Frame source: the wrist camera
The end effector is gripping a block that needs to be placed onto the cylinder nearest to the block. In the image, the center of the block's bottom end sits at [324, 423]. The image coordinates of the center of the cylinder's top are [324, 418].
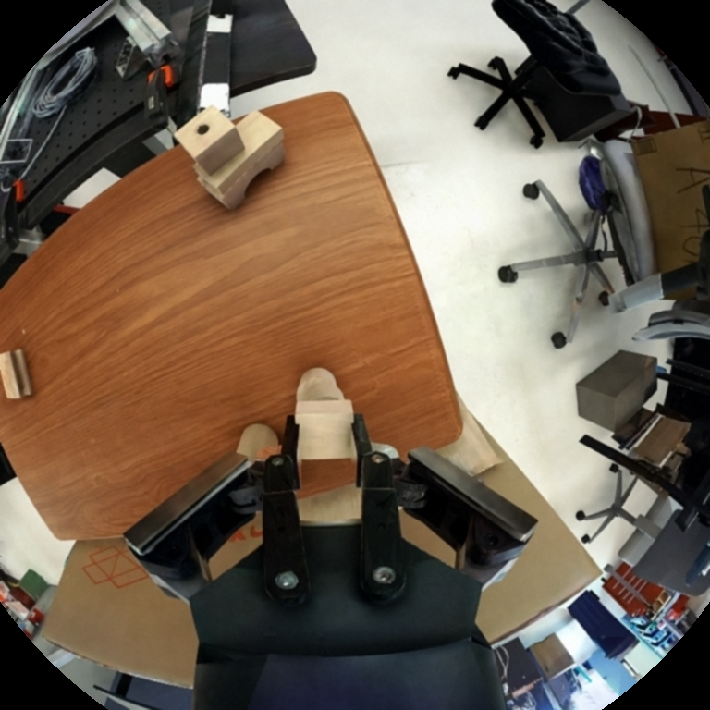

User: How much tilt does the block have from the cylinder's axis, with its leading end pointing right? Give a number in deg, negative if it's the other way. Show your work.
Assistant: Leading end at [324, 423]
10 mm back along its center line: [325, 432]
If it were straight, that would be at [325, 430]
The difference has a component of 0.2 px left
At about 1.88 px/mm, that's 0.2 / 1.88 = 0.1 mm
Its rear end leans asin(0.1 / 10) = 1° that way, so its leading end points right
Answer: +1
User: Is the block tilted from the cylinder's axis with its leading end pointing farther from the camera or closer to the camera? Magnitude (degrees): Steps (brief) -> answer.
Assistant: Leading end at [324, 423]
10 mm back along its center line: [325, 432]
If it were straight, that would be at [325, 430]
The difference has a component of 2.8 px farther from the camera
At about 1.7 px/mm, that's 2.8 / 1.7 = 1.6 mm
Its rear end leans asin(1.6 / 10) = 9° that way, so its leading end points closer to the camera
Answer: 9 deg closer
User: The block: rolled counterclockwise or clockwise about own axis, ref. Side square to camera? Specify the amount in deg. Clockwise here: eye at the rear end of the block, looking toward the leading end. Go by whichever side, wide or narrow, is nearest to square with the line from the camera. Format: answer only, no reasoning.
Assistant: 1 deg counterclockwise
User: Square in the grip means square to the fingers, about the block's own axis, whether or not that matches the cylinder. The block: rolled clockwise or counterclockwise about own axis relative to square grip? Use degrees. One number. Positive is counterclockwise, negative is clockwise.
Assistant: +2
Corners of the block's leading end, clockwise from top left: [296, 401], [351, 399], [351, 442], [300, 444]
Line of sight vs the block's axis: 31 deg
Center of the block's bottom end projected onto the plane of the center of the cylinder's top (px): [324, 418]
